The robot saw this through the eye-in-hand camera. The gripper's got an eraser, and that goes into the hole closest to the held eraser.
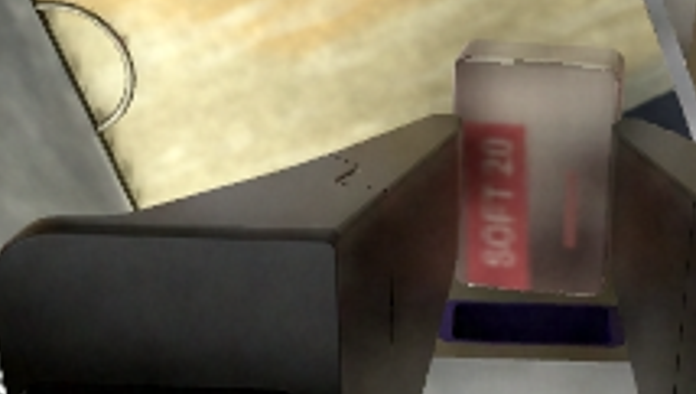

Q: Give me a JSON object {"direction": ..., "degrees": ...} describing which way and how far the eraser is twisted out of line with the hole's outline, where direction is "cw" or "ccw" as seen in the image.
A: {"direction": "cw", "degrees": 8}
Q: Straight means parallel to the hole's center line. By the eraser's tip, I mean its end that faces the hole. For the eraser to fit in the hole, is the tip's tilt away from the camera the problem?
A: No
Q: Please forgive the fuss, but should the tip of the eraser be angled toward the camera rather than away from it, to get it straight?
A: No
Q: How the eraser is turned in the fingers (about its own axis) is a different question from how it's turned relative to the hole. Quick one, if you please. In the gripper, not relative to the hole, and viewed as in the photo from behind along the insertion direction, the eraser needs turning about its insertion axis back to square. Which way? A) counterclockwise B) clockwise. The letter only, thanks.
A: A
